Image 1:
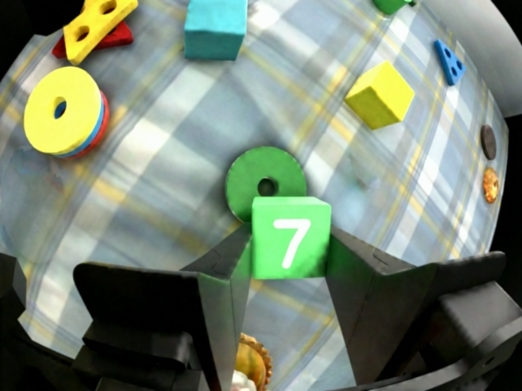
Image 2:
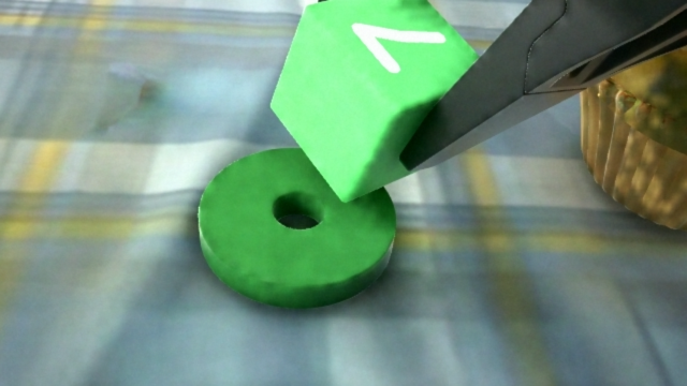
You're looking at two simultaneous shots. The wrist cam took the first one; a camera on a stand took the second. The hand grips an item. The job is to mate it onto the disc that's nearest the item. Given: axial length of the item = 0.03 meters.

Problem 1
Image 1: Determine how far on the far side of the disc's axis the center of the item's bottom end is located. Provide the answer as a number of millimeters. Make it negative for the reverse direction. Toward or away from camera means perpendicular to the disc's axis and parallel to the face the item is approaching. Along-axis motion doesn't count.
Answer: 9

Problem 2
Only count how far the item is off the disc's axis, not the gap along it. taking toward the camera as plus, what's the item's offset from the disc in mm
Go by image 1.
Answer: -9 mm

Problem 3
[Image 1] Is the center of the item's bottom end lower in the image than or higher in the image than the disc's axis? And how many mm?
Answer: Lower, 18 mm

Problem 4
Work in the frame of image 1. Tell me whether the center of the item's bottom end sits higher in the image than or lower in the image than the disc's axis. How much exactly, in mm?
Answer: Lower, 18 mm

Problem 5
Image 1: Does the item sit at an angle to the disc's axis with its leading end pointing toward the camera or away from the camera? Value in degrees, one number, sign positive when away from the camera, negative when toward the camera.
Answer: 14
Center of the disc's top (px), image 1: (268, 188)
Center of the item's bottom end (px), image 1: (284, 226)
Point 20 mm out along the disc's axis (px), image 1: (281, 187)
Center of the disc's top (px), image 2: (299, 208)
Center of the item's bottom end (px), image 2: (354, 135)
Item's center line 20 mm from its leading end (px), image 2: (386, 75)
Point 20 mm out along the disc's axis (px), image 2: (304, 138)
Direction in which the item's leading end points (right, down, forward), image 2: [-0.32, 0.58, 0.75]
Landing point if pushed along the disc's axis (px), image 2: (350, 165)
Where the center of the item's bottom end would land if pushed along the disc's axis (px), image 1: (278, 224)
